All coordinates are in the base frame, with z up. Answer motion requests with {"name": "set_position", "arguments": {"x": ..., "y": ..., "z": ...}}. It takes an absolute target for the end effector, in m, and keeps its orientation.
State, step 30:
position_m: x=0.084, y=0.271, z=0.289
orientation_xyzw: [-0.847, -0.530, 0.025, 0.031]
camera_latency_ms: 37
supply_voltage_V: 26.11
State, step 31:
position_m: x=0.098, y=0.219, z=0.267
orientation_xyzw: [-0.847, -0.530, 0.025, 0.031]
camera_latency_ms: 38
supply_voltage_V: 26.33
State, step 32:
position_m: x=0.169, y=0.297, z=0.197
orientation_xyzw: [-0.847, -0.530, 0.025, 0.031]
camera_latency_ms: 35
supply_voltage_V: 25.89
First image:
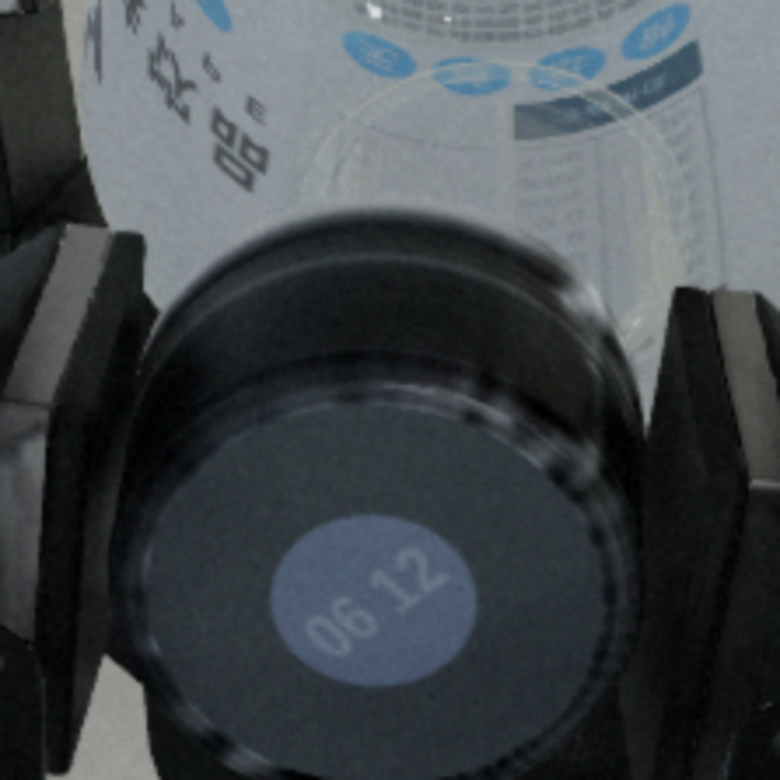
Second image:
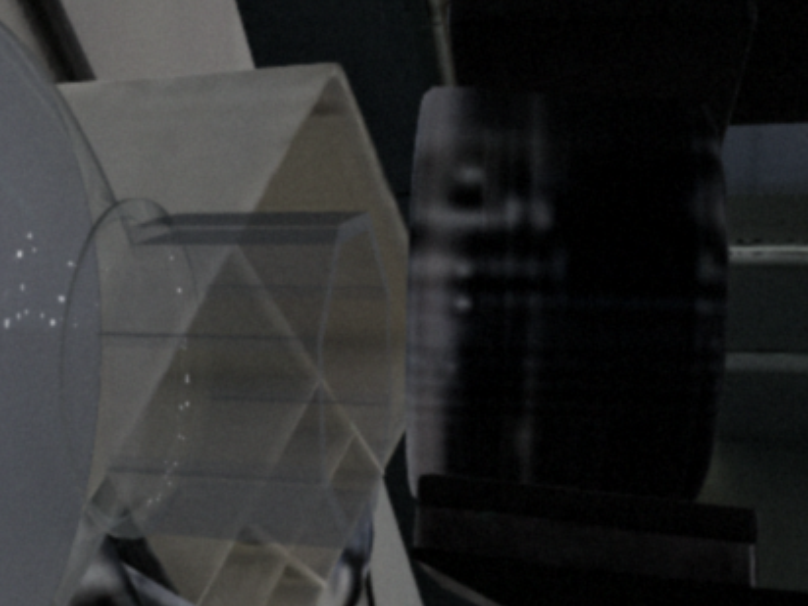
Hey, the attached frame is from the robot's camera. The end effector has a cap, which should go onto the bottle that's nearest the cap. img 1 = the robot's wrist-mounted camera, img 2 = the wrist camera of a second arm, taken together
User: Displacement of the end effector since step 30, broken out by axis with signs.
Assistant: x=0.085, y=0.026, z=-0.092
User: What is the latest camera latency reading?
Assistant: 35 ms
